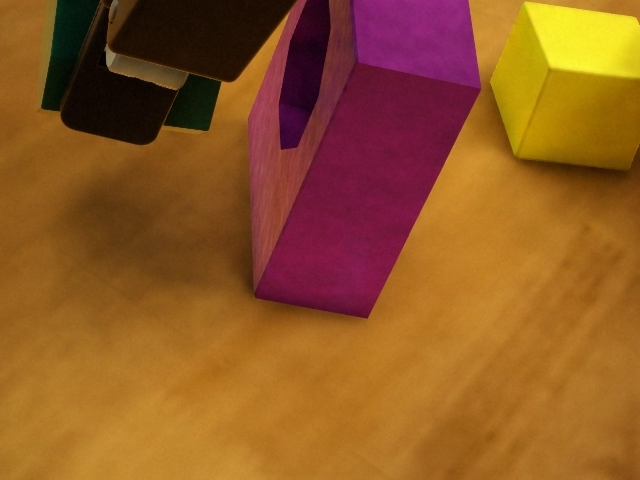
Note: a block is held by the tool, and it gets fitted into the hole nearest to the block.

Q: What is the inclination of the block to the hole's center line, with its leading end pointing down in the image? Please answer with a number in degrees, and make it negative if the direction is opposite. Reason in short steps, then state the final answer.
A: Leading end at (214, 51)
30 mm back along its center line: (83, 33)
If it were straight, that would be at (85, 24)
The difference has a component of 9.1 px down in the image
At about 4.45 px/mm, that's 9.1 / 4.45 = 2.0 mm
Its rear end leans asin(2.0 / 30) = 4° that way, so its leading end points up in the image
Final answer: -4
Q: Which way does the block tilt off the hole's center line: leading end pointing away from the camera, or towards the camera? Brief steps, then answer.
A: If it were straight, the block would be seen about 79° from end-on
It's seen about 82° from end-on
Its rear end leans 82 - 79 = 3° away from the camera, so its leading end points towards the camera
Final answer: Towards
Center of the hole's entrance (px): (303, 67)
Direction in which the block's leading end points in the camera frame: [0.97, 0.12, 0.20]
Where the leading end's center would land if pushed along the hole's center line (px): (303, 70)
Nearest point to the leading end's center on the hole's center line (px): (214, 48)
